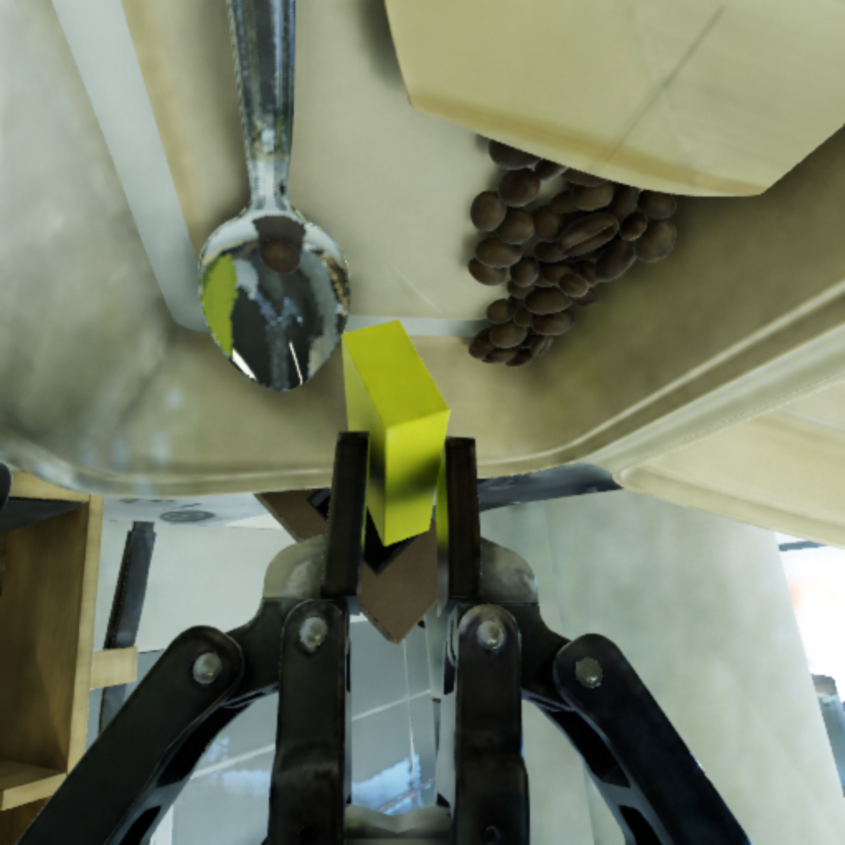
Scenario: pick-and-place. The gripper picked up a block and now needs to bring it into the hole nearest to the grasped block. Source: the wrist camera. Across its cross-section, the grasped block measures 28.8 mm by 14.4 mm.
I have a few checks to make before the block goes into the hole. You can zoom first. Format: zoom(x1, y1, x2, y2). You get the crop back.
zoom(260, 270, 570, 580)
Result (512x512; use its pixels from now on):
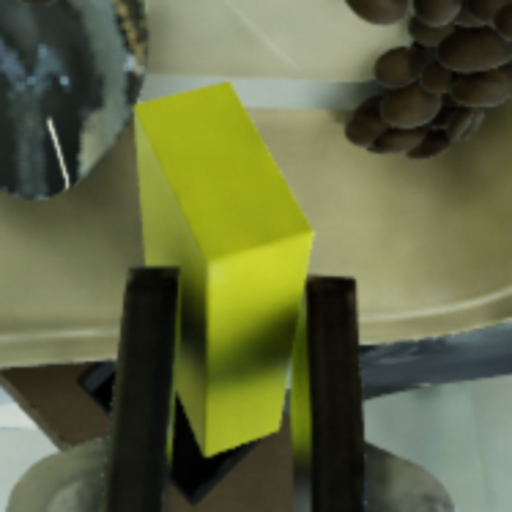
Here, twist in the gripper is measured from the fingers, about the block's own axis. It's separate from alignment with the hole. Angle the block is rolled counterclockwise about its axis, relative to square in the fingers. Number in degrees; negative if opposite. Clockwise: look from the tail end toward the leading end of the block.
23
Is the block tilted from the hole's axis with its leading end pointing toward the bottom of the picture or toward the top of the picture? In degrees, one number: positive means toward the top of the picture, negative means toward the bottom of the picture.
-17
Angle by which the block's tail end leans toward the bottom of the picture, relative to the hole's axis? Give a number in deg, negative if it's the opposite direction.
-17
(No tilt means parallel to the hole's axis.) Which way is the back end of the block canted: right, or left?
It's canted left.
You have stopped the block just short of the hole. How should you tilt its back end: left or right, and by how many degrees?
Right, 7°
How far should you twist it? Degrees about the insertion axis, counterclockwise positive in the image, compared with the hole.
+24
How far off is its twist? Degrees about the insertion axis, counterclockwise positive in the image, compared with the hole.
-24
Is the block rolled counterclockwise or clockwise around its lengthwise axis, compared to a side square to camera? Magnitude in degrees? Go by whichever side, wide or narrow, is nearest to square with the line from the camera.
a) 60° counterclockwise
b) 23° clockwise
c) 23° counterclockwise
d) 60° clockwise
c
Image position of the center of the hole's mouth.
(169, 409)
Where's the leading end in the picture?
(212, 376)
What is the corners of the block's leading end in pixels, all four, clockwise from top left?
(149, 325), (220, 302), (280, 431), (203, 459)
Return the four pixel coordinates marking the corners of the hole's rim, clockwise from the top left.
(82, 382), (149, 323), (255, 435), (191, 499)
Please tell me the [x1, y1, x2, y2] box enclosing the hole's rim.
[82, 323, 255, 499]
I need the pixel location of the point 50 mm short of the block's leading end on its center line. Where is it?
(219, 205)
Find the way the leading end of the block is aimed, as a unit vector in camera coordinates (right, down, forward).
[-0.07, 0.58, 0.81]
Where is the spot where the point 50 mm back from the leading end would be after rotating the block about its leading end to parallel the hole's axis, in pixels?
(264, 304)
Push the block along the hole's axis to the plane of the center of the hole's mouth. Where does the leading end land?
(193, 402)
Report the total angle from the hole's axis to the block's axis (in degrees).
18°
